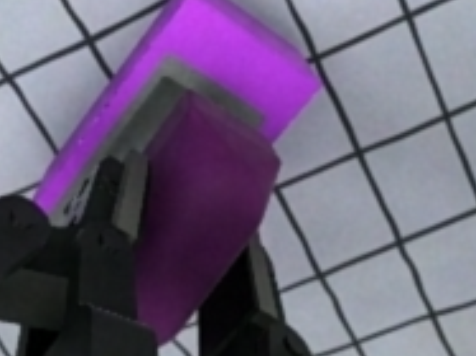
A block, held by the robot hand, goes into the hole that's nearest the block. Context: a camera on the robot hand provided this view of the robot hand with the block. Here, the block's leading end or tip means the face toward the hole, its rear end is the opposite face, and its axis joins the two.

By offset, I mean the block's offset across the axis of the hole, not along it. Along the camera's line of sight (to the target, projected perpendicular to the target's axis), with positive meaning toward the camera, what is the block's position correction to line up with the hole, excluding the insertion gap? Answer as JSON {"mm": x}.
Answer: {"mm": -2.4}

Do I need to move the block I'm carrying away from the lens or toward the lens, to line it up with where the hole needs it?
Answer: I need to move it away from the lens.

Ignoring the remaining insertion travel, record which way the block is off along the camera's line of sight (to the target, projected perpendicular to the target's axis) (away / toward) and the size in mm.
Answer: Toward, 2.4 mm

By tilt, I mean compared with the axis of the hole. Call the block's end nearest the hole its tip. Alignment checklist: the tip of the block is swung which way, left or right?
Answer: left

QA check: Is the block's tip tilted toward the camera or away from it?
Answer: The tip is tilted 6° away from the camera.

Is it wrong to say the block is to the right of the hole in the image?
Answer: No

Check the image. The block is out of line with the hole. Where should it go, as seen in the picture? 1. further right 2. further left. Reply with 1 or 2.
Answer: 2

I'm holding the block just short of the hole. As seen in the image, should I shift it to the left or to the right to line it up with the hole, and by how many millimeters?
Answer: To the left, 8.0 mm
